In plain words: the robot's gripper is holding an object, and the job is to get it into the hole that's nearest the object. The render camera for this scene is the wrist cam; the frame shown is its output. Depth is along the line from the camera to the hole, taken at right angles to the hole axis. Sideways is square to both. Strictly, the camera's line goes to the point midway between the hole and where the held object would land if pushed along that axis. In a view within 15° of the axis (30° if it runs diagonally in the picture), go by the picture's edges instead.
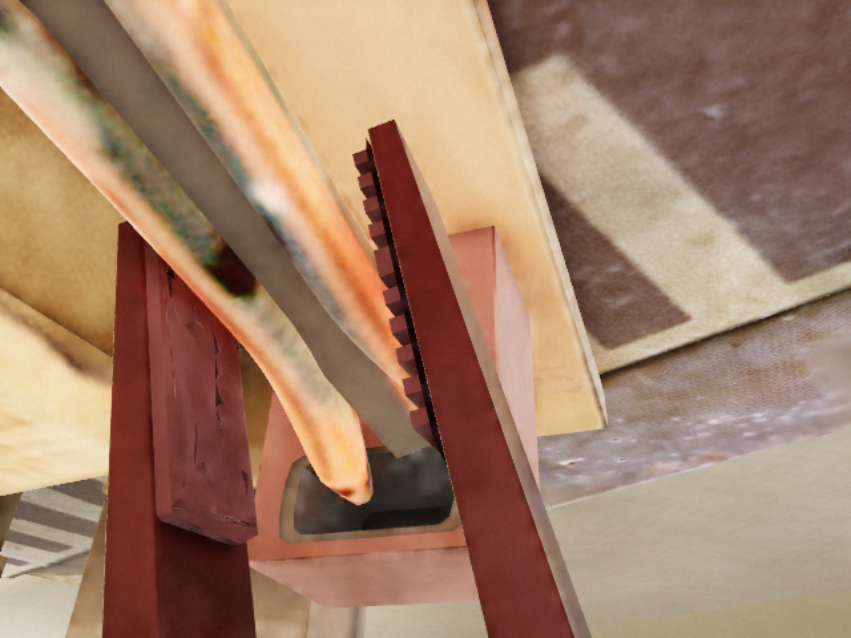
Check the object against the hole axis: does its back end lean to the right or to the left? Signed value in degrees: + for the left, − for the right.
-1
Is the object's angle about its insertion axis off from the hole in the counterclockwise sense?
Yes.
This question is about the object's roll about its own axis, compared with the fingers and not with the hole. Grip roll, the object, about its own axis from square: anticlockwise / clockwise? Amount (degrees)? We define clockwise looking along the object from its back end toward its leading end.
anticlockwise, 7 degrees
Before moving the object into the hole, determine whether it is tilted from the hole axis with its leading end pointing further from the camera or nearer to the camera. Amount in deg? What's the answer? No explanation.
further, 2 degrees
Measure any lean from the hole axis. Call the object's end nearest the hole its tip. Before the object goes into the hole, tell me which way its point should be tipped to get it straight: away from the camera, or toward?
Toward
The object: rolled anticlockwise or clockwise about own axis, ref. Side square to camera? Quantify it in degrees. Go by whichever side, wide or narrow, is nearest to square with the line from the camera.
clockwise, 17 degrees
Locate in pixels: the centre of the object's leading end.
(418, 441)
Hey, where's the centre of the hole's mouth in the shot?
(372, 490)
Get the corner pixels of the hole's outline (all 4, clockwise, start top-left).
(300, 462), (455, 444), (454, 523), (290, 536)
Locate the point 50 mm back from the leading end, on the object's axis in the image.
(331, 323)
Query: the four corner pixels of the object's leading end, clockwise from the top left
(334, 439), (482, 377), (509, 444), (350, 508)
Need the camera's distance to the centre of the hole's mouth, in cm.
17.6 cm
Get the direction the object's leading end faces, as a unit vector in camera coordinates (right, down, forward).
[0.29, 0.54, 0.79]
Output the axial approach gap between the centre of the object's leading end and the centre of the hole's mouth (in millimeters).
11.2 mm
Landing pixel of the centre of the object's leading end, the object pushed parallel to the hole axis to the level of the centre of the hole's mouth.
(434, 460)
